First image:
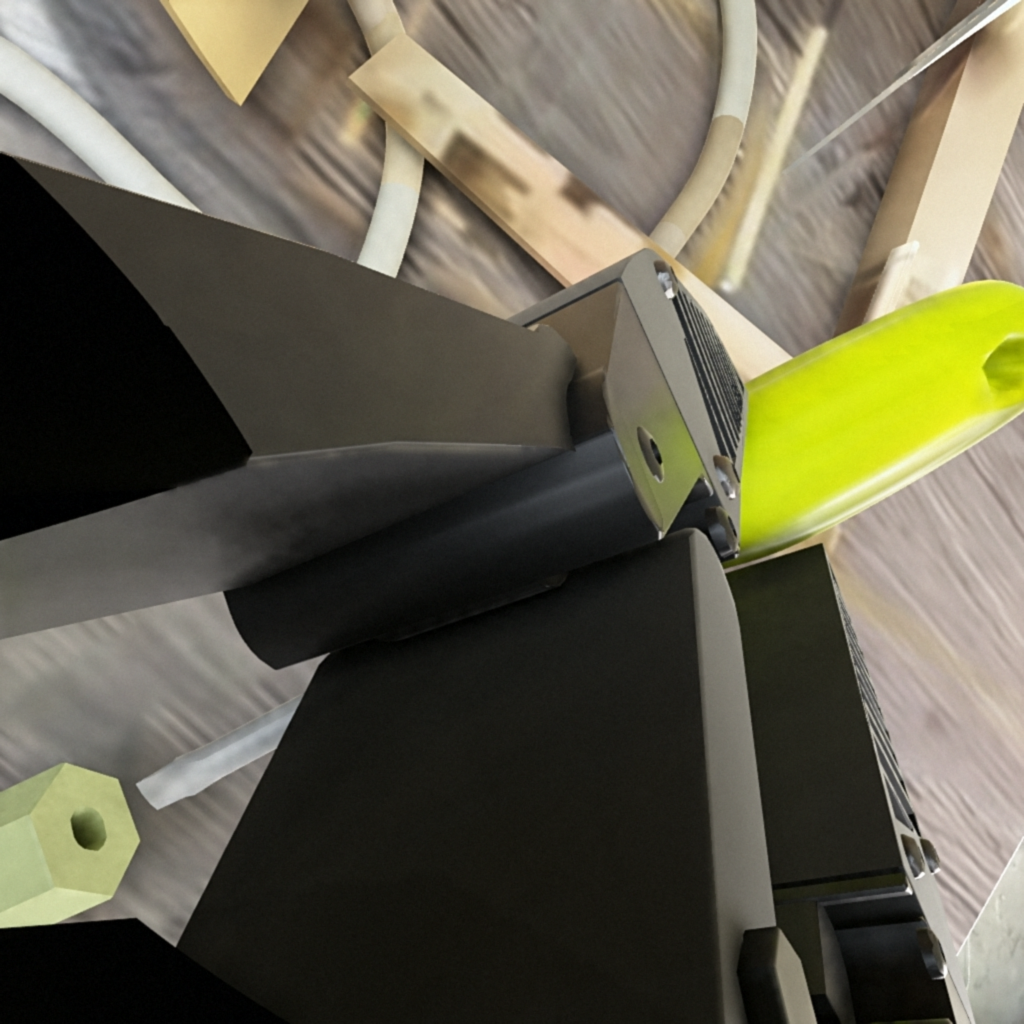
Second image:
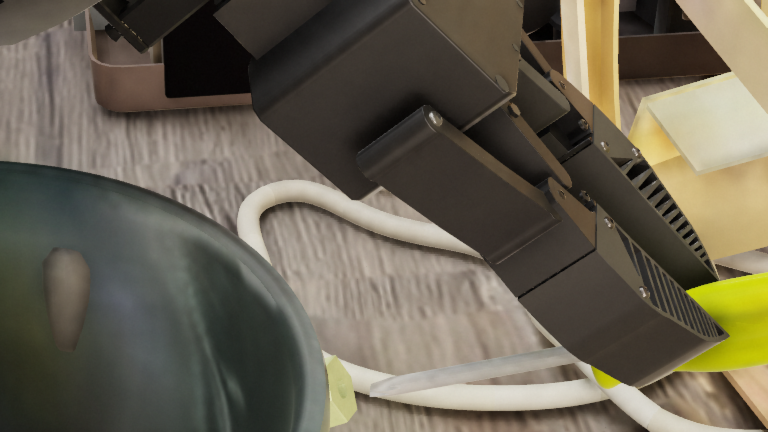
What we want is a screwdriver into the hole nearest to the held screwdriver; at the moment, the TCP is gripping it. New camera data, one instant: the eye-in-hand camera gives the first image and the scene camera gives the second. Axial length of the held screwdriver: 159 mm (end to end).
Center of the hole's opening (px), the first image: (89, 828)
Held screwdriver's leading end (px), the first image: (146, 797)
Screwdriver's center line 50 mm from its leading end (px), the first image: (426, 649)
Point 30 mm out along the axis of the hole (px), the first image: (254, 752)
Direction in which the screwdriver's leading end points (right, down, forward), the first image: [-0.88, 0.47, -0.01]
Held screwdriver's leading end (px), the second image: (370, 390)
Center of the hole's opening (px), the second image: (341, 388)
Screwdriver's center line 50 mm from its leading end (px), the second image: (526, 362)
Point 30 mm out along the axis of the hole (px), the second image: (429, 362)
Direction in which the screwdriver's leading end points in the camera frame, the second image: [-0.95, 0.20, 0.25]
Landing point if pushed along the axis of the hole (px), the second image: (346, 397)
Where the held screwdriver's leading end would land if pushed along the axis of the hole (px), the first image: (102, 817)

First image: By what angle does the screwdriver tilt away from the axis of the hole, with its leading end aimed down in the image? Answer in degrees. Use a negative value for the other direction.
3

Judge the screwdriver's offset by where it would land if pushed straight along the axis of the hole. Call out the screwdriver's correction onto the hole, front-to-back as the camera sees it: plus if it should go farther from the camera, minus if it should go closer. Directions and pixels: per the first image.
-3.4 mm

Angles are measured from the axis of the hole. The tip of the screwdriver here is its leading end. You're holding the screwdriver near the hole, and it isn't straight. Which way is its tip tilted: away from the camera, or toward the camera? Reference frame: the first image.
toward
